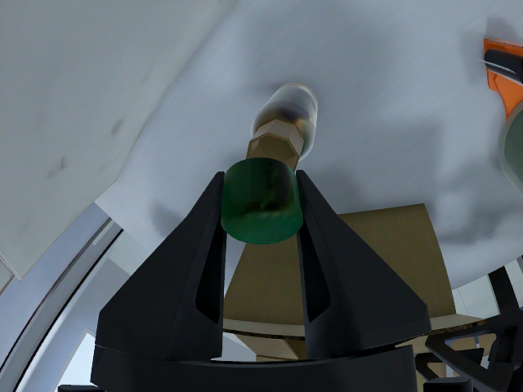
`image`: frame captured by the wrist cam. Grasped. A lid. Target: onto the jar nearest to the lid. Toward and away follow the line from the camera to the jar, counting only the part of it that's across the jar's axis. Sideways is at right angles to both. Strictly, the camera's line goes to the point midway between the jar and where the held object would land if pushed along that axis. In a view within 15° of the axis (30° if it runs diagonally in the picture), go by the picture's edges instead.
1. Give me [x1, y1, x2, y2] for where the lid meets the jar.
[160, 90, 330, 260]
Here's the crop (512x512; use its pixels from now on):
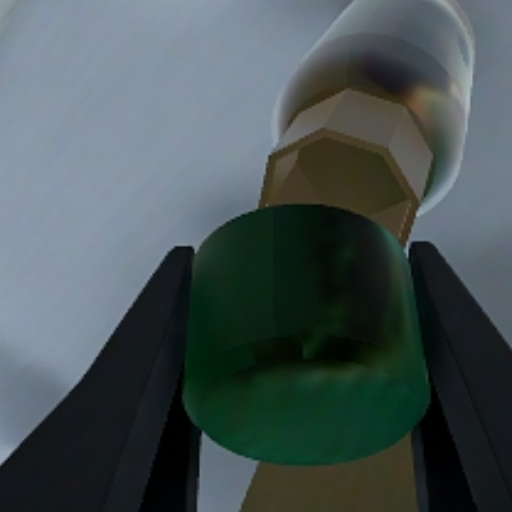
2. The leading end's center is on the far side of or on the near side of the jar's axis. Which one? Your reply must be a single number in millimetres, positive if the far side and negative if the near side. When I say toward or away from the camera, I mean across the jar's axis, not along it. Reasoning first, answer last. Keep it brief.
Leading end at [301, 280], jar at [336, 206]
Gap along the axis ≈ 15.9 mm
Pushed straight on, it lands at [326, 226]
Its miss has a component of 21.9 px to the far side
Scale that way ≈ 5.26 px/mm
Offset = 21.9 / 5.26 = 4.2 mm
So: 4.2
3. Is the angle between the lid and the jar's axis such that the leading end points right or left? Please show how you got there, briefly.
Leading end at [301, 280]
20 mm back along its center line: [304, 399]
If it were straight, that would be at [260, 369]
The difference has a component of 53.0 px right
At about 7.88 px/mm, that's 53.0 / 7.88 = 6.7 mm
Its tail end leans asin(6.7 / 20) = 20° that way, so its leading end points left
So: left
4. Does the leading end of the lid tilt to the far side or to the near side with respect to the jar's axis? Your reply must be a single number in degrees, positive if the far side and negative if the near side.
-9
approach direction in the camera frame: [0.25, -0.60, 0.76]
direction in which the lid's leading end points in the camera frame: [-0.02, -0.80, 0.60]
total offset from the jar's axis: 4.2 mm
